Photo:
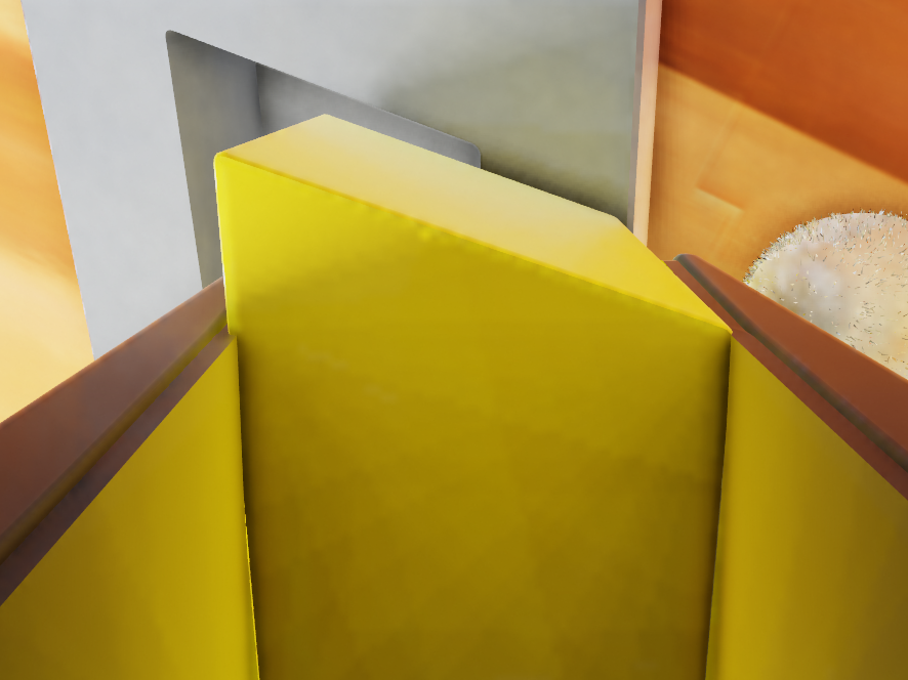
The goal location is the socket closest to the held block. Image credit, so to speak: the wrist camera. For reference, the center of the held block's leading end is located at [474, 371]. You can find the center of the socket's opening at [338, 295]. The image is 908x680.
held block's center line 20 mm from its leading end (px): [478, 449]
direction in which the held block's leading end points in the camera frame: [-0.04, -0.32, 0.95]
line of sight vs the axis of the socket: 29°
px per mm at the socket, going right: 9.2
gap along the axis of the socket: 6 mm
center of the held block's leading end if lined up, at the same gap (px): [315, 318]
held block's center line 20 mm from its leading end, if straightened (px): [415, 475]
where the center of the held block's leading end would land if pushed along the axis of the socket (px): [488, 345]

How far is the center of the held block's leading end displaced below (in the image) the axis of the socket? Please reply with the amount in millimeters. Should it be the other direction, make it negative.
4

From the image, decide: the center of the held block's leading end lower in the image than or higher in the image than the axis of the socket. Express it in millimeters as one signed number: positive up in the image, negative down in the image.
-4

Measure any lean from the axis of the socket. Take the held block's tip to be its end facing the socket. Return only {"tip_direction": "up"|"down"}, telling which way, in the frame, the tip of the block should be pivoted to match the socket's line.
{"tip_direction": "up"}

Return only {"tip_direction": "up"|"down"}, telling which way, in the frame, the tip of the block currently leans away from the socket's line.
{"tip_direction": "down"}

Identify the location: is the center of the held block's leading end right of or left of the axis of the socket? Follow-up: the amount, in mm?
16 mm right

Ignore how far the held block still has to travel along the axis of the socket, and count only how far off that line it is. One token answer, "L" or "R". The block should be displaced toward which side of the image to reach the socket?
L
